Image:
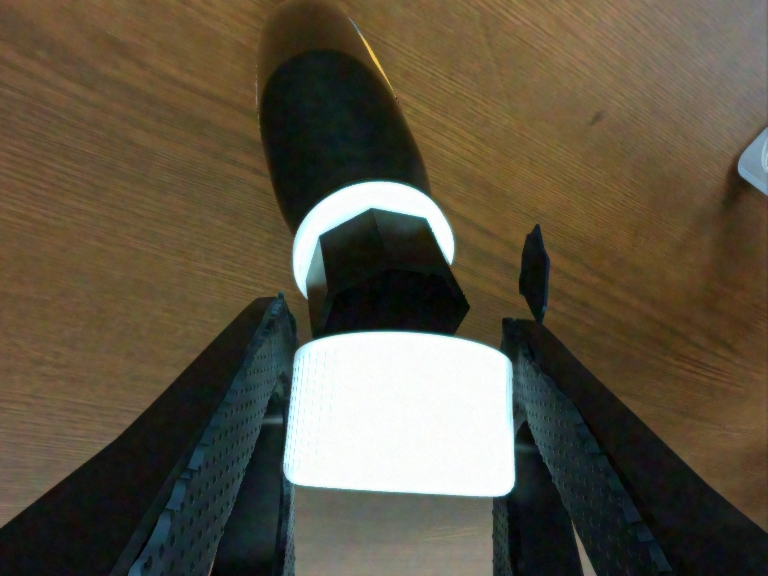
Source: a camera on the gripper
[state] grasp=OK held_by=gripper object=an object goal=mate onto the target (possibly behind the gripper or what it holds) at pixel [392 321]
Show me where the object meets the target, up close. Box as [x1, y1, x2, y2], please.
[170, 220, 500, 550]
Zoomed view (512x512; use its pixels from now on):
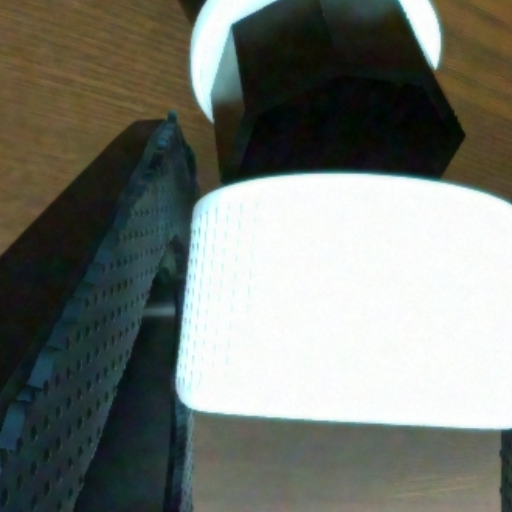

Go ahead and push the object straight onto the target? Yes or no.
No. Tilt the object's tail end 18° right and 22° toward the camera, pivoting on its leading end. Then push it straight on.

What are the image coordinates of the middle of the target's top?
[344, 158]

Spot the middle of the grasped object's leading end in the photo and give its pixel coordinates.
[360, 225]

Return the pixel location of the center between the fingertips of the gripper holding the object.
[355, 177]

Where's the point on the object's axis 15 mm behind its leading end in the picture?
[353, 398]

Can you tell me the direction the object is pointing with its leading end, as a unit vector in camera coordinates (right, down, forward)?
[0.05, -0.92, 0.40]

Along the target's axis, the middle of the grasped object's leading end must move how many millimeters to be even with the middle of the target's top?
8.6 mm

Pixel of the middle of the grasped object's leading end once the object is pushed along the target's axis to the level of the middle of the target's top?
[341, 158]

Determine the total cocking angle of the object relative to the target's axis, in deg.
28°
